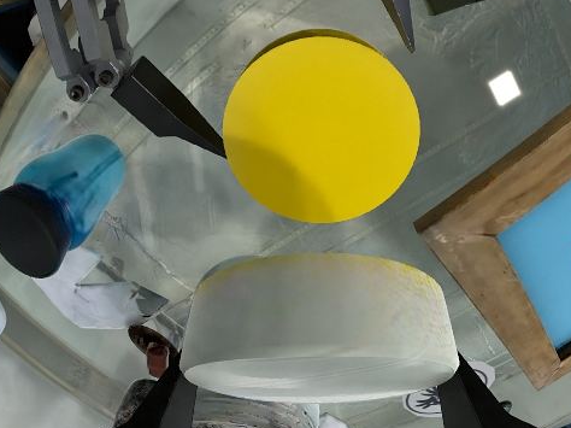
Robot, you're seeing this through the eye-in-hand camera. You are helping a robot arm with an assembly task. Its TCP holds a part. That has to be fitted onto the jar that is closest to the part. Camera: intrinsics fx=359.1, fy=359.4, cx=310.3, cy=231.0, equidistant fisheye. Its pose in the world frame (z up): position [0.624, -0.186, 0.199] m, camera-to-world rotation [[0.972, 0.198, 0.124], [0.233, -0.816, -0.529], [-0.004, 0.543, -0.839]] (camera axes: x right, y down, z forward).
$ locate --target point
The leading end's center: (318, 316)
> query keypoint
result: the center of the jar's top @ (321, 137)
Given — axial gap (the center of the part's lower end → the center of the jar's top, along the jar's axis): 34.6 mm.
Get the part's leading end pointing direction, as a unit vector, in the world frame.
[-0.09, 0.38, -0.92]
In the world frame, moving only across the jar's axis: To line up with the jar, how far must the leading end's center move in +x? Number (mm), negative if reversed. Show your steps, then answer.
Move right ≈ 2.4 mm, along [0.96, 0.28, 0.00]
Move away from the camera ≈ -30.5 mm, along [0.28, -0.96, 0.00]
x: 2.4 × 0.96 + -30.5 × 0.28 = -6.2 mm
So: -6.2
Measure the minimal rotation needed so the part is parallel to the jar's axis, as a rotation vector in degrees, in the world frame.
[-22, -5, 0]
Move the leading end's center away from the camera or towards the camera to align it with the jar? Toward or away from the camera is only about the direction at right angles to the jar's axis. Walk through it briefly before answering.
Leading end at (318, 316), jar at (321, 137)
Gap along the axis ≈ 34.6 mm
Pushed straight on, it lands at (317, 233)
Its miss has a component of 96.2 px away from the camera
Scale that way ≈ 3.15 px/mm
Offset = 96.2 / 3.15 = 30.5 mm
So: towards
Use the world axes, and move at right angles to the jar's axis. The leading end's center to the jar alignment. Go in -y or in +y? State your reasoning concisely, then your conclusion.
Move right ≈ 2.4 mm, along [0.96, 0.28, 0.00]
Move away from the camera ≈ -30.5 mm, along [0.28, -0.96, 0.00]
y: 2.4 × 0.28 + -30.5 × -0.96 = 30.0 mm
So: +y
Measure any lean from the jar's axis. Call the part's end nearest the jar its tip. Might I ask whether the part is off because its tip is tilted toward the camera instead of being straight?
Yes
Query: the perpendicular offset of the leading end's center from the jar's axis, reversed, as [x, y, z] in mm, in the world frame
[-6.2, 30.0, 0.0]
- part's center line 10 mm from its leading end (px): (318, 358)
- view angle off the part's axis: 69 deg
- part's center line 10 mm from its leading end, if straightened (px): (319, 350)
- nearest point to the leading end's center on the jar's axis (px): (326, 196)
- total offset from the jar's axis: 30.6 mm
